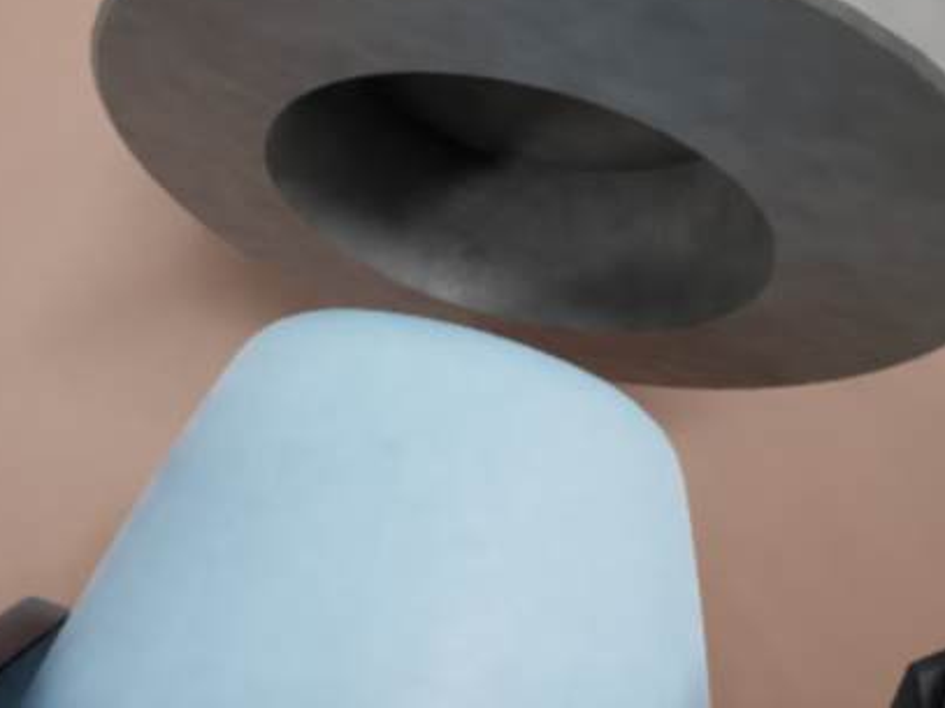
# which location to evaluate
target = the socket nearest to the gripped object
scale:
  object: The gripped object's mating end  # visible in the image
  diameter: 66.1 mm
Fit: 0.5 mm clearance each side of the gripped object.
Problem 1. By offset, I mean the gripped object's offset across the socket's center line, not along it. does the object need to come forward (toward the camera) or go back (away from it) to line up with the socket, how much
forward, 4.4 mm
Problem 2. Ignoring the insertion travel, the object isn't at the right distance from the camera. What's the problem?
It's too far from the camera.
